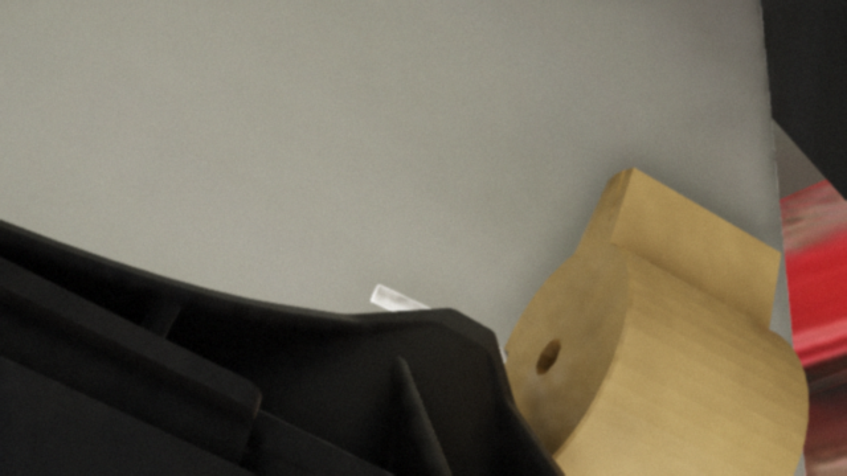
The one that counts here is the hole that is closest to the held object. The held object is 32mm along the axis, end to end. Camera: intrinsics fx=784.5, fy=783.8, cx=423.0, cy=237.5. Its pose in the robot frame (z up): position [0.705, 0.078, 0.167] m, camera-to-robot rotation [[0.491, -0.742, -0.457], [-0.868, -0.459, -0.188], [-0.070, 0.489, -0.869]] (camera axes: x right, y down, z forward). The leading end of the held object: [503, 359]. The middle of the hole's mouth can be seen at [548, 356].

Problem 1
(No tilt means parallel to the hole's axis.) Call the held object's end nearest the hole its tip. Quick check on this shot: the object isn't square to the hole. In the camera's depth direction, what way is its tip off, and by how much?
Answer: Away from the camera, 3°
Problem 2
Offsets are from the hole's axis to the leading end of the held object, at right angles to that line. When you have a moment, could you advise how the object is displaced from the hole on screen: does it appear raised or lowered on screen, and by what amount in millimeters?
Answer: Lowered, 4.7 mm
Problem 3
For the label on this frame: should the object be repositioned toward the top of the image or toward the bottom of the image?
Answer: Top
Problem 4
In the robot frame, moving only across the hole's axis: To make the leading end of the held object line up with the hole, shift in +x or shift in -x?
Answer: +x
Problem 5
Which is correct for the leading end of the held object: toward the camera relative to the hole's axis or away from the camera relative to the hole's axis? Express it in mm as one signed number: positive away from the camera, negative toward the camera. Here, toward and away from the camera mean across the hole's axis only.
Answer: 9.6
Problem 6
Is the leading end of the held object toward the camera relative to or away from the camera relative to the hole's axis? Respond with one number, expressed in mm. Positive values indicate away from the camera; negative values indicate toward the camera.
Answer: 9.6
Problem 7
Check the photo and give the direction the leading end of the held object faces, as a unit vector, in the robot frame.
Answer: [-0.04, -1.00, -0.03]
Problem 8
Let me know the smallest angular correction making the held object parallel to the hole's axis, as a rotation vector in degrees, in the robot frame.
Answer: [-2, 0, 2]
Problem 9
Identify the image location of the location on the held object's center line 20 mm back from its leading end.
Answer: [423, 317]
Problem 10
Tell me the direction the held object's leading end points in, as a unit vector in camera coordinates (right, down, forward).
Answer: [0.85, 0.47, 0.23]
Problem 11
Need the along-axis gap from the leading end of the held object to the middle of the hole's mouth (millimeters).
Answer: 4.9
